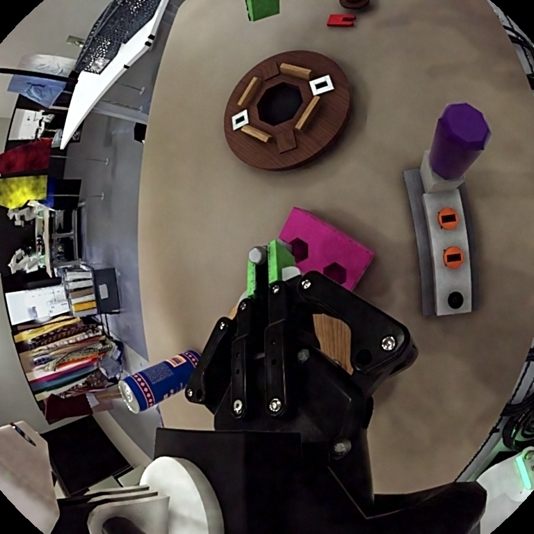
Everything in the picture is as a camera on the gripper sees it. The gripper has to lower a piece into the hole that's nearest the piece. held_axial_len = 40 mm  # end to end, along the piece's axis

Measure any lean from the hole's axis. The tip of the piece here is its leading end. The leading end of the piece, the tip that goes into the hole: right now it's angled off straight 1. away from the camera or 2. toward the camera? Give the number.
1
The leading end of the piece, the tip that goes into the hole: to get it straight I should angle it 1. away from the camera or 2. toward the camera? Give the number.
2
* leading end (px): x=281, y=252
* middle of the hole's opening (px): x=297, y=250
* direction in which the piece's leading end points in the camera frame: [0.46, -0.11, 0.88]
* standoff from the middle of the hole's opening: 0.0297 m
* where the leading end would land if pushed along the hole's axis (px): x=297, y=250
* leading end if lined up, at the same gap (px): x=281, y=252
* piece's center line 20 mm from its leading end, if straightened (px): x=267, y=254
